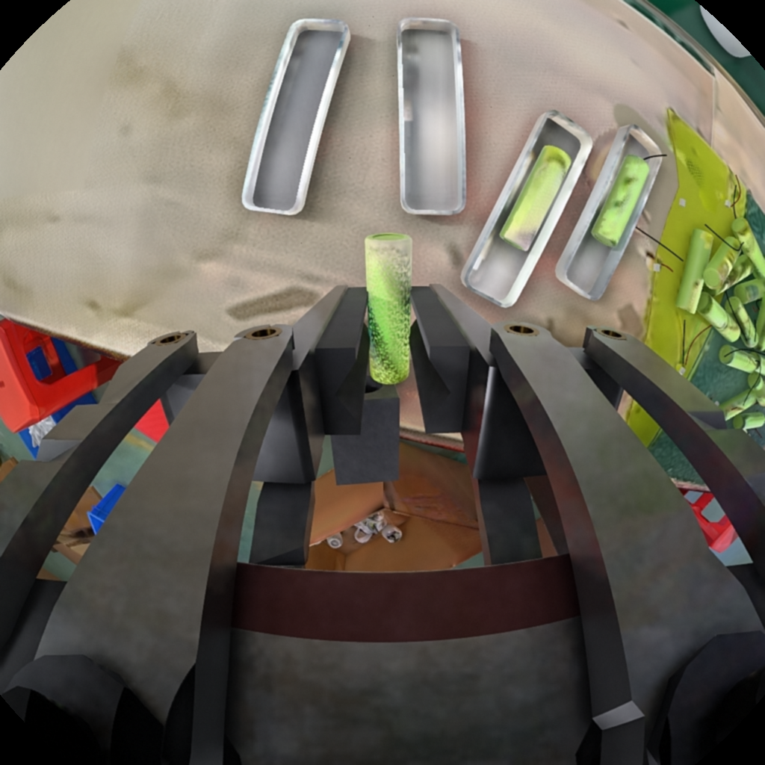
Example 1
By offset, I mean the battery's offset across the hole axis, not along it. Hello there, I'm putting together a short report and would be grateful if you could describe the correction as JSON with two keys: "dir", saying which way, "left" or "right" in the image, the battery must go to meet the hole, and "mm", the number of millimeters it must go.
{"dir": "left", "mm": 10.9}
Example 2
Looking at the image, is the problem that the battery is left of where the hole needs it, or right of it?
It's right of it.
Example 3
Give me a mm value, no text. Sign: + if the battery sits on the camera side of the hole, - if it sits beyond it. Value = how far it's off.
5.7
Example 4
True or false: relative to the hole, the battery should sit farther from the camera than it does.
True
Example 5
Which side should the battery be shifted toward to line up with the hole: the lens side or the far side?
the far side
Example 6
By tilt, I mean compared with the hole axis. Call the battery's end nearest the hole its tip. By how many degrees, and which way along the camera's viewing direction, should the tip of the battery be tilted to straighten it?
10° toward the camera
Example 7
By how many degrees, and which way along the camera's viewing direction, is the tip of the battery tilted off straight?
10° away from the camera
